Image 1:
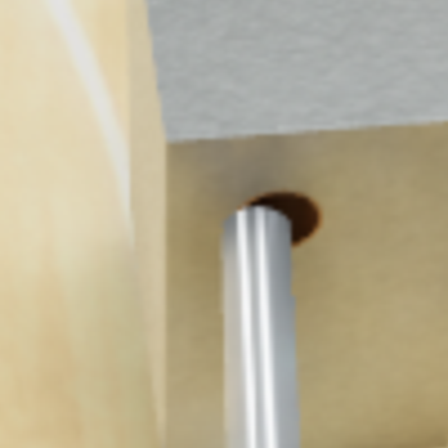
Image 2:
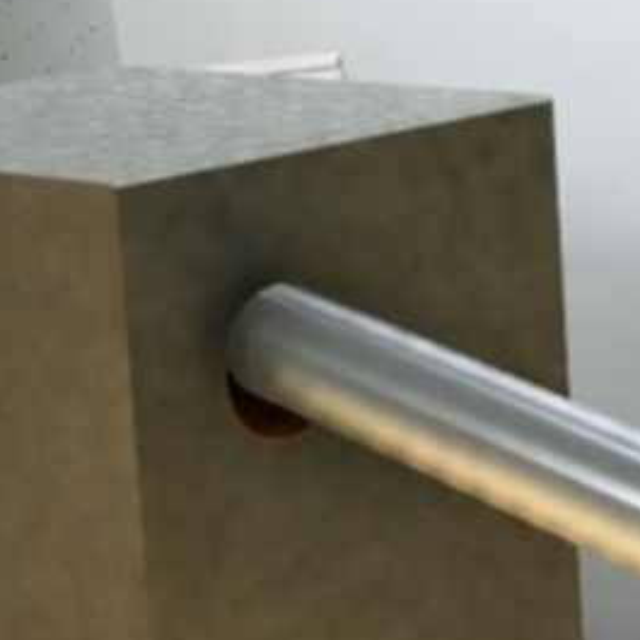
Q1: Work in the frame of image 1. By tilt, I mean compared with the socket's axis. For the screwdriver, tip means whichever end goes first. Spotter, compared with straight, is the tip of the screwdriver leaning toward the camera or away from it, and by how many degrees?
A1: Toward the camera, 8°
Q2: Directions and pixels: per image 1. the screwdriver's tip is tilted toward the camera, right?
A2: yes
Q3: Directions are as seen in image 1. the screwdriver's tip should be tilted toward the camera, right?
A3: no
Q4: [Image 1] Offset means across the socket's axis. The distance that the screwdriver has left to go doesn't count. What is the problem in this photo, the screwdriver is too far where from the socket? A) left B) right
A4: A
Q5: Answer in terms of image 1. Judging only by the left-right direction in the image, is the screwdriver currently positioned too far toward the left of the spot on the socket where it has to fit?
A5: Yes
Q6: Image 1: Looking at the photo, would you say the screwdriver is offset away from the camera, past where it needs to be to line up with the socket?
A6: No
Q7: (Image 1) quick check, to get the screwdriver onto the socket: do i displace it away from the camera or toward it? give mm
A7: away from the camera, 3.6 mm
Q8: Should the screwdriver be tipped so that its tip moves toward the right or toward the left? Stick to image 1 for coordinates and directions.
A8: Its tip should move toward the left.
